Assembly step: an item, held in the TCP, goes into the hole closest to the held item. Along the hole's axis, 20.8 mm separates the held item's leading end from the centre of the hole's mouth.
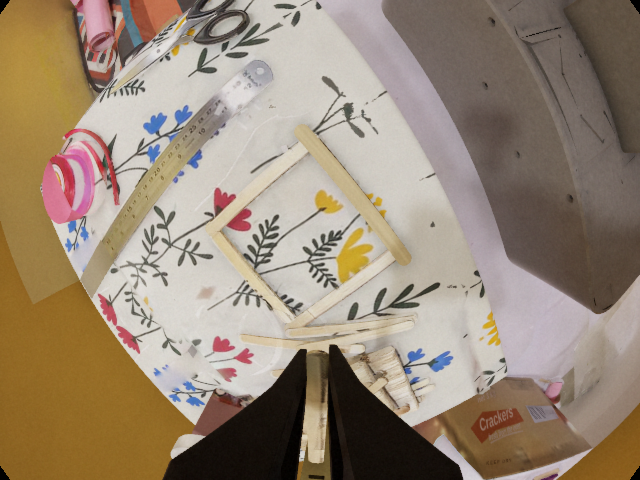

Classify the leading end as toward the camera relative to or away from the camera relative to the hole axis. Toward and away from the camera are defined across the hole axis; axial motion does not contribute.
away
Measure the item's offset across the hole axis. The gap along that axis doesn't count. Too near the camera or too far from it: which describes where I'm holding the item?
Too far from it.
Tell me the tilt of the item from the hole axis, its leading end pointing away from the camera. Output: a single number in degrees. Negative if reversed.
9
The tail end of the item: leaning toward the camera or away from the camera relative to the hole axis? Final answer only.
toward
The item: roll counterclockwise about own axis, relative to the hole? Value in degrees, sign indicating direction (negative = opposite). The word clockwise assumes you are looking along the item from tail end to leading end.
2
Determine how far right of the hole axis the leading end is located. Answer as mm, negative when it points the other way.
0.2
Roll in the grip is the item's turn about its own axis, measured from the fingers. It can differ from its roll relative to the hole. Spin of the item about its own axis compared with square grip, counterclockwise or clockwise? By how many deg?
clockwise, 3°
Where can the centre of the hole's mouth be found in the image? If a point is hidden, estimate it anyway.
(316, 477)
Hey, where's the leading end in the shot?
(316, 462)
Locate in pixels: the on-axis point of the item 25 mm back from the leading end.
(316, 449)
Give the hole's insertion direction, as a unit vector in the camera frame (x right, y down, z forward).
[0.00, 0.97, 0.23]
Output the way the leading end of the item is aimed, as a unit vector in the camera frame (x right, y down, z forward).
[-0.02, 0.93, 0.37]
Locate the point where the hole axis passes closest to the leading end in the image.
(315, 465)
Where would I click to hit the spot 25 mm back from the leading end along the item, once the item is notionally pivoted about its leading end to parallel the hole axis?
(315, 444)
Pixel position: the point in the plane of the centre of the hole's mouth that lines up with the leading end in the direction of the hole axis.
(316, 474)
